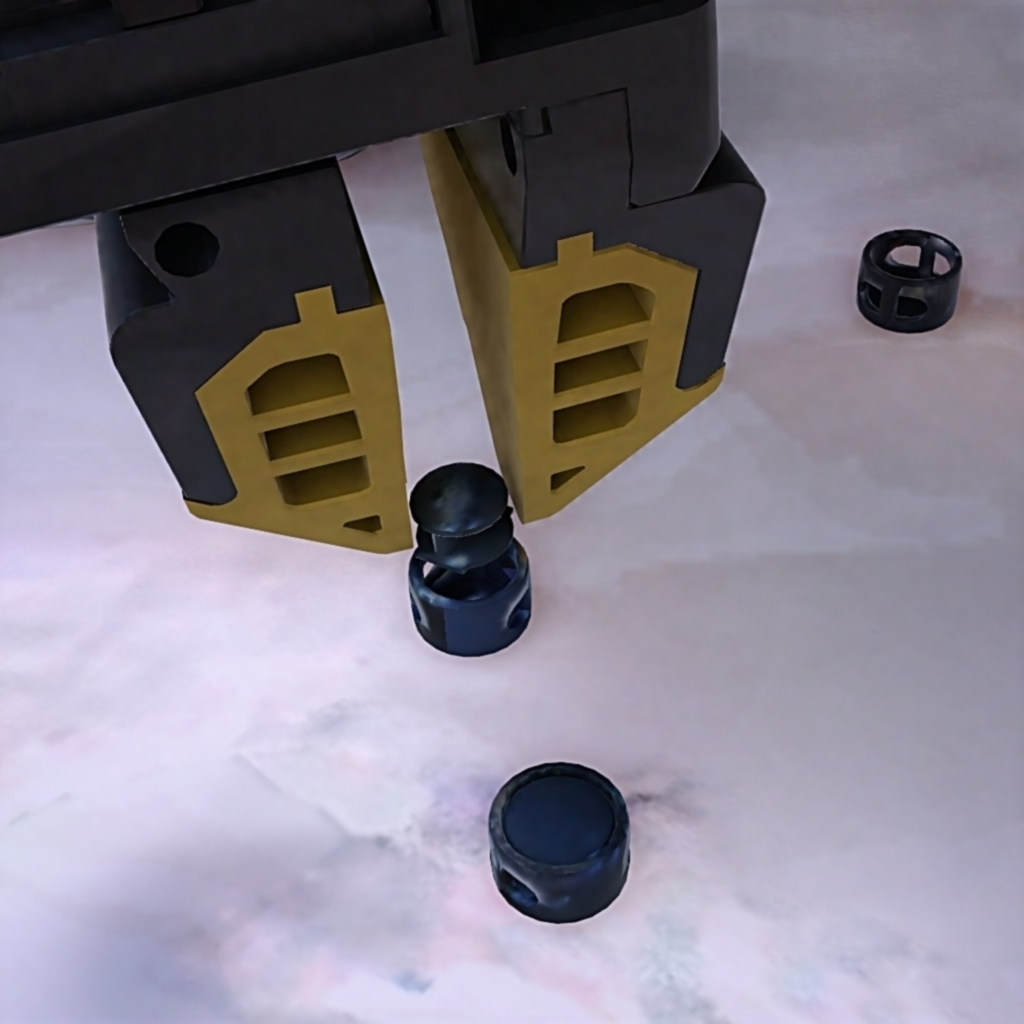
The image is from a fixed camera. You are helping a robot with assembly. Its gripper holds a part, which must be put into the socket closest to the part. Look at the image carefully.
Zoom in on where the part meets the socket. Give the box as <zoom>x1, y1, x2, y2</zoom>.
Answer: <zoom>380, 420, 580, 620</zoom>
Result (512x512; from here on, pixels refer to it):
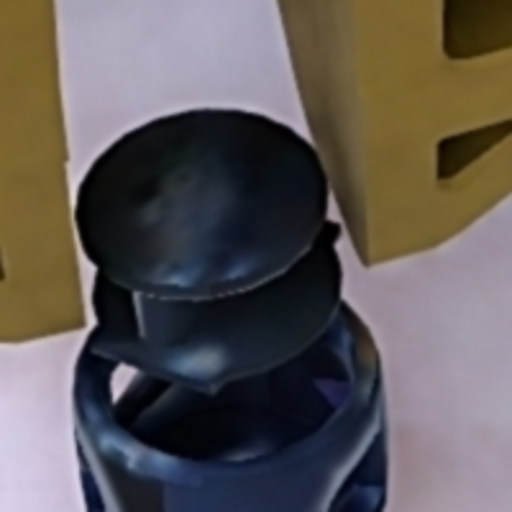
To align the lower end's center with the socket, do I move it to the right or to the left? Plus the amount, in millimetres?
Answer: Right, 0.1 mm
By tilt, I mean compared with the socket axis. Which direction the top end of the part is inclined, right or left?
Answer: It is inclined to the left.
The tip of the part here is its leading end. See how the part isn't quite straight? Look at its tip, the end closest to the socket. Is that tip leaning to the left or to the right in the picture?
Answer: Right
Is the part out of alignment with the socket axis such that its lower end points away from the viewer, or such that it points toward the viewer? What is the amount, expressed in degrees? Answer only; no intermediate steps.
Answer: Away, 1°
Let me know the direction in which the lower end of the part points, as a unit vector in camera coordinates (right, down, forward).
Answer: [0.11, 0.72, 0.69]
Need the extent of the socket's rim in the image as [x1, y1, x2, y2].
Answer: [100, 278, 352, 457]
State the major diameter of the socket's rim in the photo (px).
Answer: 253 px
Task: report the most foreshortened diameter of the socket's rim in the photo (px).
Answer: 178 px
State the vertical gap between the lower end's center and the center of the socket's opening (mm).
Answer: 2.2 mm
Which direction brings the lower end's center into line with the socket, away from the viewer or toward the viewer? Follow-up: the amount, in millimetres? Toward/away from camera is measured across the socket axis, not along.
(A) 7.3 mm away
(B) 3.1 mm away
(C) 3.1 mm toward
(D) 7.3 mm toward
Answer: C
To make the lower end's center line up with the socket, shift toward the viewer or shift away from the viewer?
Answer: Toward
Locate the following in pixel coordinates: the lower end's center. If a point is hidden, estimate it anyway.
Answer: (218, 295)
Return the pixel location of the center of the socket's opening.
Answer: (225, 366)
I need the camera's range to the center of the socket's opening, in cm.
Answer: 21.8 cm
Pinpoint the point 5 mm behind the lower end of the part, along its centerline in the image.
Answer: (206, 226)
